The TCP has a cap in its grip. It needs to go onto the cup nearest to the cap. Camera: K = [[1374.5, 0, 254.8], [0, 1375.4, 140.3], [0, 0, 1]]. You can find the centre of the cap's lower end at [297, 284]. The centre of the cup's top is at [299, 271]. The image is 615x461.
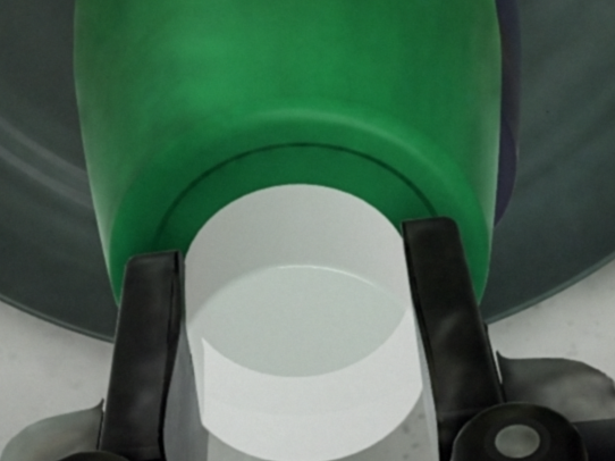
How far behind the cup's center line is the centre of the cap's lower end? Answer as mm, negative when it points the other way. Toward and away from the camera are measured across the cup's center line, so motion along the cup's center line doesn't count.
-3.4
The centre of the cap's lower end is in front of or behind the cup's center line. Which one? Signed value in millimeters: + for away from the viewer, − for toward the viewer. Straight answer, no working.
-3.4
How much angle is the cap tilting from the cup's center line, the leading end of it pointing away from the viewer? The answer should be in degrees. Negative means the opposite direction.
1
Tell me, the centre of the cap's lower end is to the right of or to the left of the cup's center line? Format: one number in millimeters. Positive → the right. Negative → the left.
-0.4
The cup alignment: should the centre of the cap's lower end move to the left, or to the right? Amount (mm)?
right, 0.4 mm
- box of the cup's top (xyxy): [108, 100, 491, 419]
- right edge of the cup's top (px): [491, 259]
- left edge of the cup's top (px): [108, 282]
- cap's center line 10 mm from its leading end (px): [299, 330]
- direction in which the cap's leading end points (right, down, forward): [-0.01, -0.47, 0.88]
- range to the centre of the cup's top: 18.6 cm
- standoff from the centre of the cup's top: 7.9 mm
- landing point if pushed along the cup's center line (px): [295, 250]
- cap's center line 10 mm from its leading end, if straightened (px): [299, 331]
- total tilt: 1°
